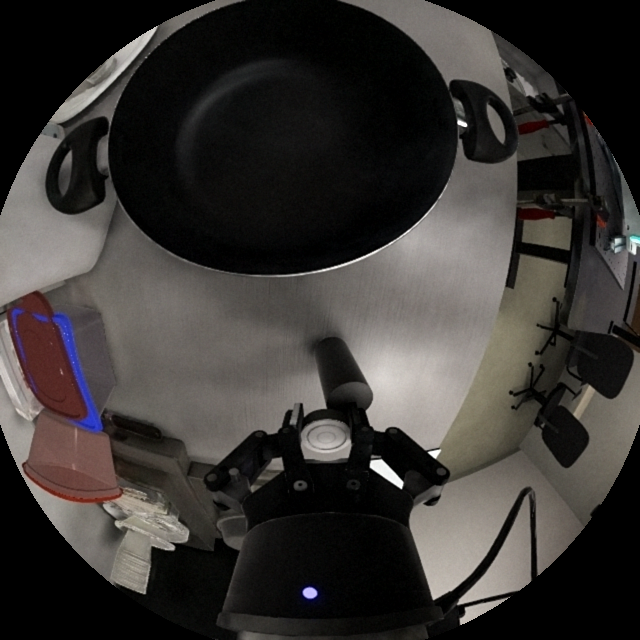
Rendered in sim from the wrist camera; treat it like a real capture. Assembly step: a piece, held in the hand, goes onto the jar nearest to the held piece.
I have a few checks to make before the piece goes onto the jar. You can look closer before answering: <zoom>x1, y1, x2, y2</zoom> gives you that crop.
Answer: <zoom>260, 350, 400, 490</zoom>
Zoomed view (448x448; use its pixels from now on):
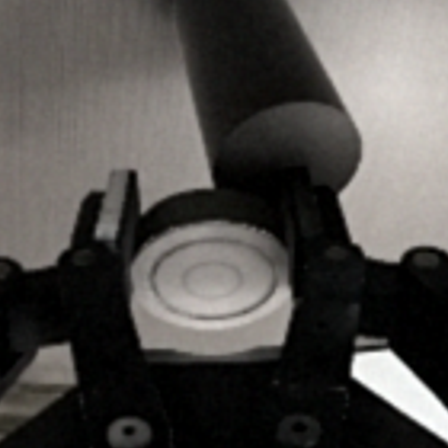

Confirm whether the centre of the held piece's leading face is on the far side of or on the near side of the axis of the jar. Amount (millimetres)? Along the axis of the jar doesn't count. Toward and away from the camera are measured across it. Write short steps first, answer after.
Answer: Leading end at (211, 244), jar at (289, 165)
Gap along the axis ≈ 9.9 mm
Pushed straight on, it lands at (205, 218)
Its miss has a component of 27.2 px to the far side
Scale that way ≈ 2.67 px/mm
Offset = 27.2 / 2.67 = 10.2 mm
=> far side, 10.2 mm

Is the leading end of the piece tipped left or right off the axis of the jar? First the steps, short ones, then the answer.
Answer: Leading end at (211, 244)
10 mm back along its center line: (212, 272)
If it were straight, that would be at (217, 272)
The difference has a component of 5.0 px left
At about 4.06 px/mm, that's 5.0 / 4.06 = 1.2 mm
Its back end leans asin(1.2 / 10) = 7° that way, so its leading end points right
=> right

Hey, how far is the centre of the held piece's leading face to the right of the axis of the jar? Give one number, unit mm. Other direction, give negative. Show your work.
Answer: Leading end at (211, 244), jar at (289, 165)
Gap along the axis ≈ 9.9 mm
Pushed straight on, it lands at (205, 218)
Its miss has a component of 95.1 px left
Scale that way ≈ 3.82 px/mm
Offset = 95.1 / 3.82 = 24.9 mm
=> -24.9
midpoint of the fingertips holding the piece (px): (209, 191)
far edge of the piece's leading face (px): (227, 291)
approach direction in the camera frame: [-0.13, -0.35, 0.93]
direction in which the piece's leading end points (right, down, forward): [-0.01, -0.36, 0.93]
